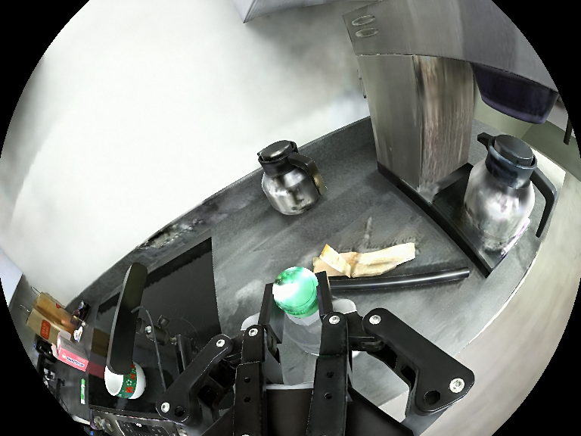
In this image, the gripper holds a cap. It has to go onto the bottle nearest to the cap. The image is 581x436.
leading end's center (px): x=301, y=296
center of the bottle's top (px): x=299, y=304
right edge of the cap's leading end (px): x=323, y=293
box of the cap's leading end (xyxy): [281, 276, 323, 317]
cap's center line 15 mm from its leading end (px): x=296, y=290
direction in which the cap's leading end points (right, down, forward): [0.28, 0.58, 0.76]
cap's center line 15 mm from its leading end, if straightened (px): x=294, y=288
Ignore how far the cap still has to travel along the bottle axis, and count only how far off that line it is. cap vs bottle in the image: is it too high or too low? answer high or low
high
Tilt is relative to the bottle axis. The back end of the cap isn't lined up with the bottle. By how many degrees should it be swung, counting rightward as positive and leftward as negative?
-3.9°
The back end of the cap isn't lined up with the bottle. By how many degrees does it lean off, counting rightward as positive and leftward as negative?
+3.9°
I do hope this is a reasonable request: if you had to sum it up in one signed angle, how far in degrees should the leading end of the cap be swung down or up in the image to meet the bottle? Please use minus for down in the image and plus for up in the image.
-7.3°
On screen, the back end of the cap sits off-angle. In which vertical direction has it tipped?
Down
